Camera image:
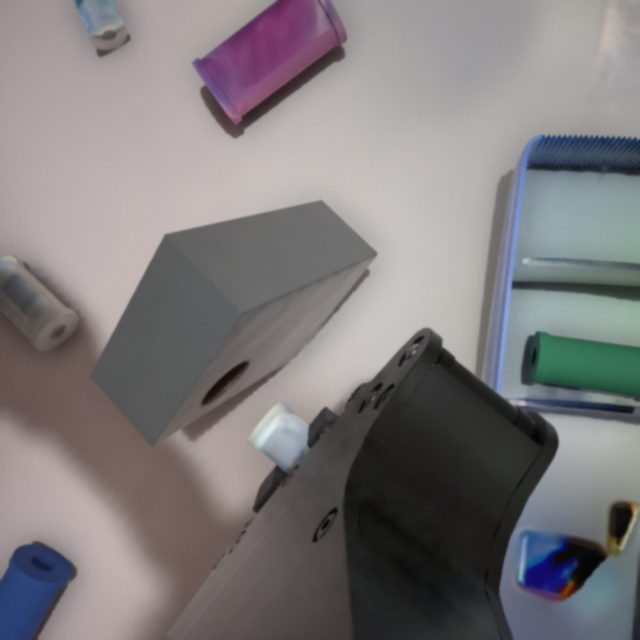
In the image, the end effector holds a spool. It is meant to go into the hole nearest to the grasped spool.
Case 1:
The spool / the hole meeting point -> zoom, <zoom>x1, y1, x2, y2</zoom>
<zoom>170, 330, 340, 500</zoom>
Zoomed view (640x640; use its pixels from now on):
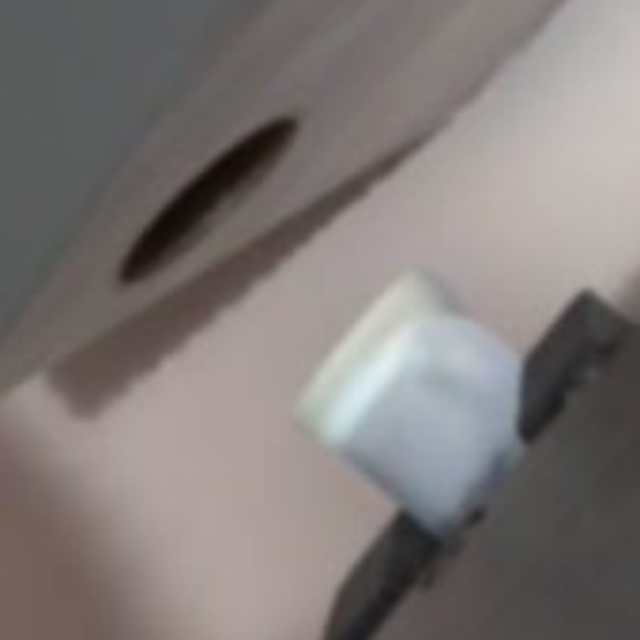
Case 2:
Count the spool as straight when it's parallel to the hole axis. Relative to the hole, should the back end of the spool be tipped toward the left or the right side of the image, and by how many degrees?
Toward the left side, 6 degrees
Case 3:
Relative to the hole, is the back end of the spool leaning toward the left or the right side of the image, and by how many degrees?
Toward the right side, 6 degrees
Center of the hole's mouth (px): (209, 200)
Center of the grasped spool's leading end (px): (358, 344)
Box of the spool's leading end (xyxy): [290, 265, 423, 423]
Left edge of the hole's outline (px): (121, 283)
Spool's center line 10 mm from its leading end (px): (461, 431)
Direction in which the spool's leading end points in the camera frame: [-0.77, -0.61, 0.16]
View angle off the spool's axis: 83°
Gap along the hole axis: 15.3 mm
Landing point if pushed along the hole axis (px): (219, 197)
